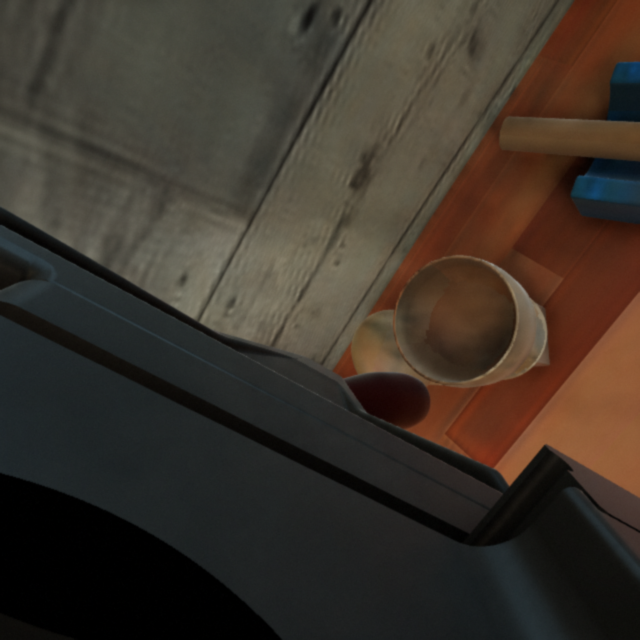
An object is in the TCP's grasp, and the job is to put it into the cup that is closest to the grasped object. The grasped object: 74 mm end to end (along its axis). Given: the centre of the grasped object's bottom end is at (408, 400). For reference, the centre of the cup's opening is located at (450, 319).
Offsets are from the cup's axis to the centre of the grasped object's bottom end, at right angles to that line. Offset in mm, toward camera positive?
-6.2 mm
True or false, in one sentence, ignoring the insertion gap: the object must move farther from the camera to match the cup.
False, it must not move farther from the camera.
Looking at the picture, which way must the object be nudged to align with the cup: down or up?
Up
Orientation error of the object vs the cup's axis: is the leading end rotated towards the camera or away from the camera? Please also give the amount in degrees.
1 degree towards
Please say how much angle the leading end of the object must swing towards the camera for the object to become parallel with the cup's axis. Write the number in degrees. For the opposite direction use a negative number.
-1
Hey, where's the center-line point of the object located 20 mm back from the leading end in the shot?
(378, 401)
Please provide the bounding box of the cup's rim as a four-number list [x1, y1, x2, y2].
[395, 258, 514, 381]
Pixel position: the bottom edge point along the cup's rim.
(444, 381)
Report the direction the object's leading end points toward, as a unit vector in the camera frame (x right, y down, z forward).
[0.61, 0.12, 0.79]
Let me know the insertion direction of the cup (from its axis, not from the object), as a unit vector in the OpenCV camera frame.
[0.59, 0.11, 0.80]
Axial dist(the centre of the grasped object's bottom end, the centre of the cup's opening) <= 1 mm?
no
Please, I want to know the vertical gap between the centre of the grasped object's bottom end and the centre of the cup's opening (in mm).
13.8
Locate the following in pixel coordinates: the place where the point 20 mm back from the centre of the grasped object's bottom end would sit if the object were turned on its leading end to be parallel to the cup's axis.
(379, 402)
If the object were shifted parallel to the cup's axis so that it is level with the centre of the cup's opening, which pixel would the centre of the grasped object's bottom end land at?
(425, 400)
